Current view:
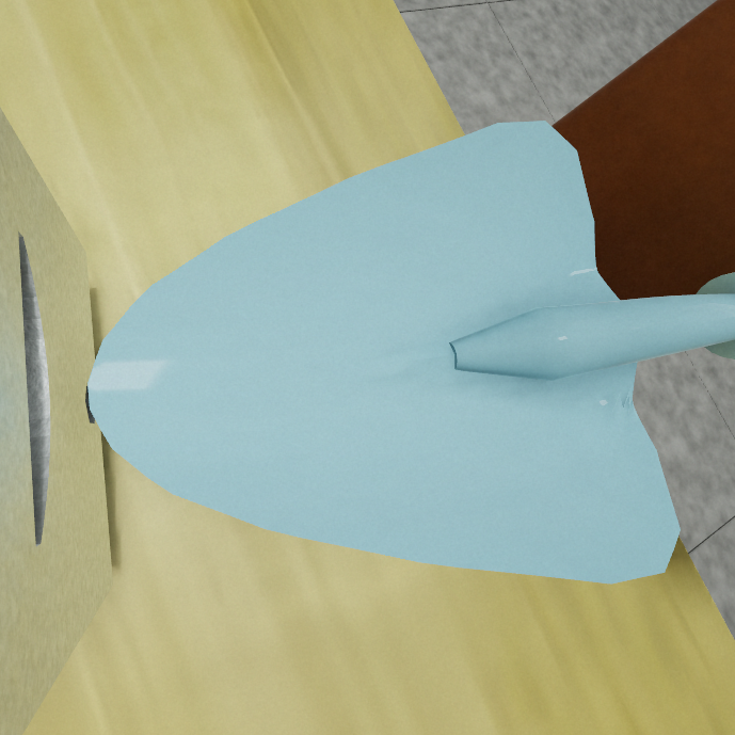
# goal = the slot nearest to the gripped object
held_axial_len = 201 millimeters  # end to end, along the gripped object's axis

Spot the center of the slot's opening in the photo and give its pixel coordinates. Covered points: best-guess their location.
[38, 384]
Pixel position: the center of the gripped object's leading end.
[89, 396]
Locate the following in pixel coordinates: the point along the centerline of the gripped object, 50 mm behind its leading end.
[385, 361]
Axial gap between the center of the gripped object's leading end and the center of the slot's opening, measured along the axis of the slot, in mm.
7.5 mm
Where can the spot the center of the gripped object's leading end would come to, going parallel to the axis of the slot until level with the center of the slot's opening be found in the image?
[43, 402]
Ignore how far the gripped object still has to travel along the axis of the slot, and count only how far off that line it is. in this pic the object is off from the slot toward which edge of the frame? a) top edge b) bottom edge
b
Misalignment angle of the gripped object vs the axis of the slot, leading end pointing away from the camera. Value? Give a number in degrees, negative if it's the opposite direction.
0
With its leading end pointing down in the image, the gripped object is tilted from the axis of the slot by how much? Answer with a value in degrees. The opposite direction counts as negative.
0
